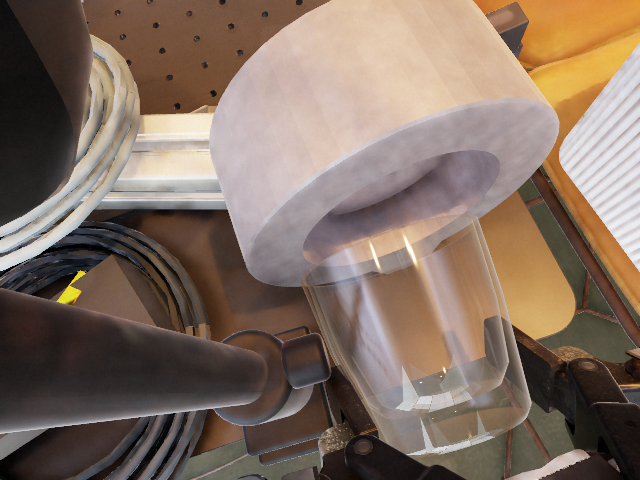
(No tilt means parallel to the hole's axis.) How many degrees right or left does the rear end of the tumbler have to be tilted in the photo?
5° right.
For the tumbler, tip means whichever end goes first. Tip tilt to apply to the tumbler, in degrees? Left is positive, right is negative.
+5°
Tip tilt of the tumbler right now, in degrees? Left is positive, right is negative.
-5°
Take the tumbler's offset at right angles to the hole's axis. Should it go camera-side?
Yes.
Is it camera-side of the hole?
No.
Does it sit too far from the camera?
Yes.
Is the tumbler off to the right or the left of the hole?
It's off to the left.
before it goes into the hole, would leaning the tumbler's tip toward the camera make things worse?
yes
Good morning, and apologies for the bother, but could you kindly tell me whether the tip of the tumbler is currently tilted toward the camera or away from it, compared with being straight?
Toward
